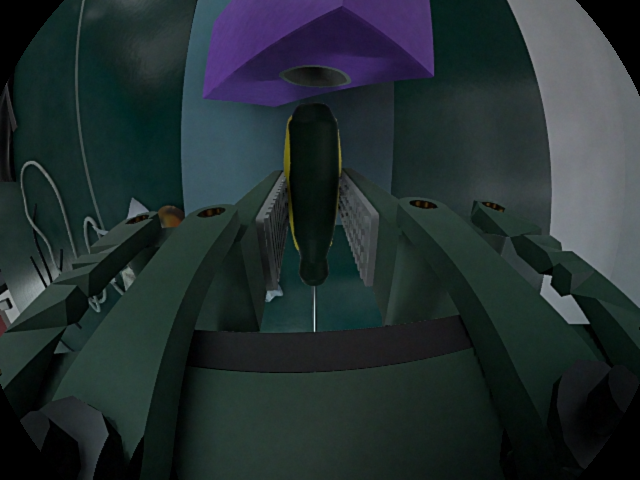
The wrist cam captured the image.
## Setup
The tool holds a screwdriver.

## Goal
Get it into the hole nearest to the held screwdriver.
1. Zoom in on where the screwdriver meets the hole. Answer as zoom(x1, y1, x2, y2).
zoom(210, 0, 480, 270)
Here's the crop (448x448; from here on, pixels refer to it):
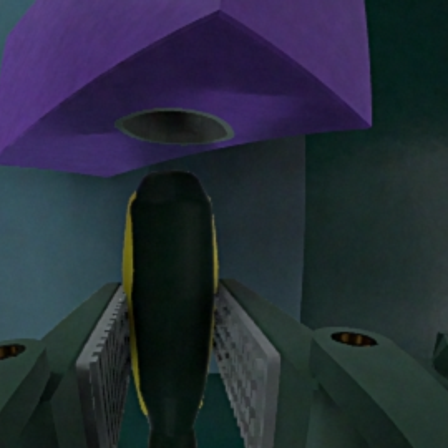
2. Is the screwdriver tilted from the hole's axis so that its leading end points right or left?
Left
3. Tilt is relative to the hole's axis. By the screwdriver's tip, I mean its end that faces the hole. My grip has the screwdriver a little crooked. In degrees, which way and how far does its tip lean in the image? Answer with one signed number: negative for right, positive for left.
3°
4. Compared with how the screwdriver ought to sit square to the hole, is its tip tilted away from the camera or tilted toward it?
Toward it
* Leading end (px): (170, 170)
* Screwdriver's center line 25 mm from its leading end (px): (170, 258)
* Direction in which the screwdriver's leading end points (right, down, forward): [0.00, -0.92, -0.40]
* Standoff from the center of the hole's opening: 0.0125 m
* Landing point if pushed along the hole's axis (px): (173, 129)
